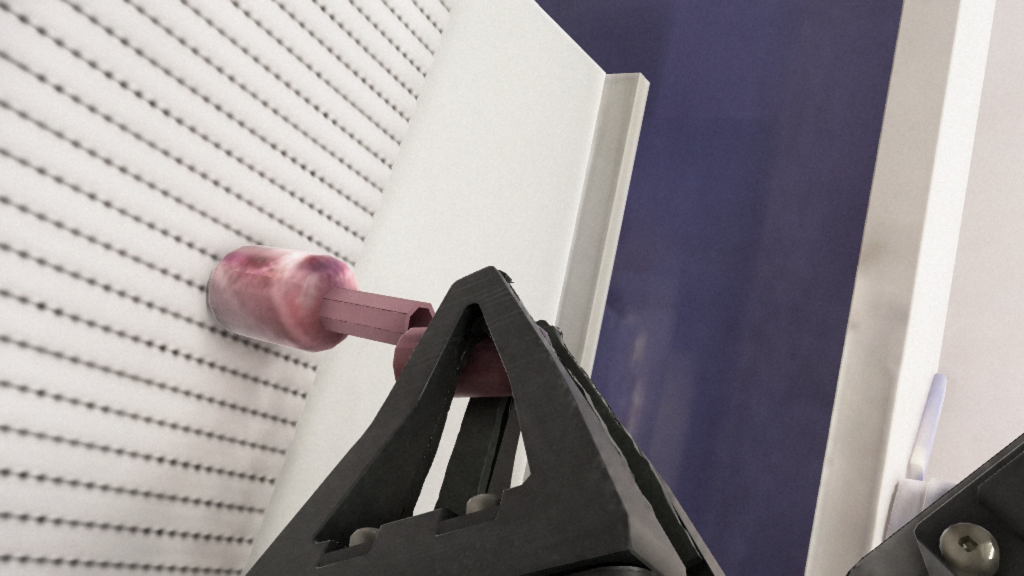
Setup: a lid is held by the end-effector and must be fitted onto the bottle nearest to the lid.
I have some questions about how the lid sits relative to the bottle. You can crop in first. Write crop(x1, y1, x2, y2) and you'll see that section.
crop(320, 240, 570, 490)
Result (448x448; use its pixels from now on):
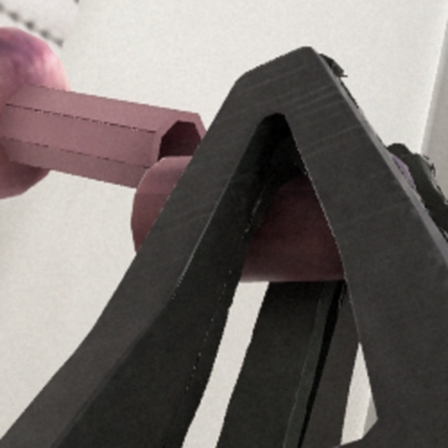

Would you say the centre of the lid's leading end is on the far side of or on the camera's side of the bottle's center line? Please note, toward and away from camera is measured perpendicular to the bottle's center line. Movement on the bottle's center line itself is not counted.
Camera's side

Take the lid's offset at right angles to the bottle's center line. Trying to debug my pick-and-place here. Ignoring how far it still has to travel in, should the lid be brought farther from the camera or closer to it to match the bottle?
Farther

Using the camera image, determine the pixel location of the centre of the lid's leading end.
[169, 220]

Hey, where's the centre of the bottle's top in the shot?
[180, 153]

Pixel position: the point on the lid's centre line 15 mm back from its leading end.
[262, 217]

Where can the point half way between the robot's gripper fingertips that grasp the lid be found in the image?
[327, 125]

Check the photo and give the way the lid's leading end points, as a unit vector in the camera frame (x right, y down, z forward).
[-0.84, 0.07, 0.54]

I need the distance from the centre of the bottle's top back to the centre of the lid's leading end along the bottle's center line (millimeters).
5.9 mm

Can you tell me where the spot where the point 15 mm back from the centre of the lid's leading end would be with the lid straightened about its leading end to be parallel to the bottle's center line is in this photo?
[260, 241]

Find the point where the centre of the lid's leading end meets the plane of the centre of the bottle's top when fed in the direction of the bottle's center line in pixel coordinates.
[135, 212]
